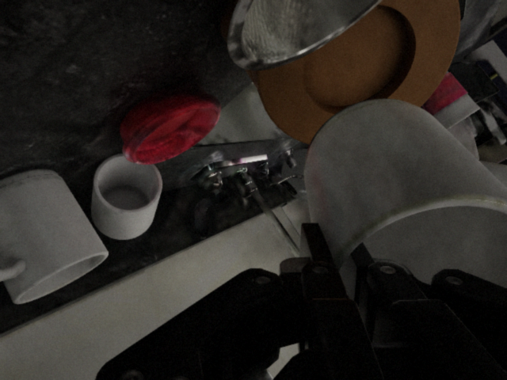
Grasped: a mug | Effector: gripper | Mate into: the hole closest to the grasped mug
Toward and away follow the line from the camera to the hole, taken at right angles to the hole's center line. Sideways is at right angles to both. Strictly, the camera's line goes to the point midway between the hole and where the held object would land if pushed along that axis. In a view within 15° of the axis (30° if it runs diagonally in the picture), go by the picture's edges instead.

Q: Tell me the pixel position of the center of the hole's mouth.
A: x=359, y=65

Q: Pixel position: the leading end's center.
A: x=370, y=159

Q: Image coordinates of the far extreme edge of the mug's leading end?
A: x=400, y=200

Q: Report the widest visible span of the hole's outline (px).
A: 126 px

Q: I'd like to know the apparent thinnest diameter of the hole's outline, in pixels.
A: 95 px

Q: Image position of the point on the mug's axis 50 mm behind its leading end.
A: x=398, y=217

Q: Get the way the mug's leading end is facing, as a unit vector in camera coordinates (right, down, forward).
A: [-0.01, -0.58, 0.81]

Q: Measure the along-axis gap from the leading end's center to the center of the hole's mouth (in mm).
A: 82.9 mm

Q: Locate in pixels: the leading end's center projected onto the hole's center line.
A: x=415, y=137

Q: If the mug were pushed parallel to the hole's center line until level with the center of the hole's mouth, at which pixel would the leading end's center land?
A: x=324, y=83

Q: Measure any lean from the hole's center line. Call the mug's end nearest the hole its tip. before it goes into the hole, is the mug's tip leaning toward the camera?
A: no

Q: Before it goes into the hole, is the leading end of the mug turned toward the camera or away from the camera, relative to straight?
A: away

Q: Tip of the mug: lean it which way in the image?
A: Left

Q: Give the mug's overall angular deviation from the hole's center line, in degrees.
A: 12.9°
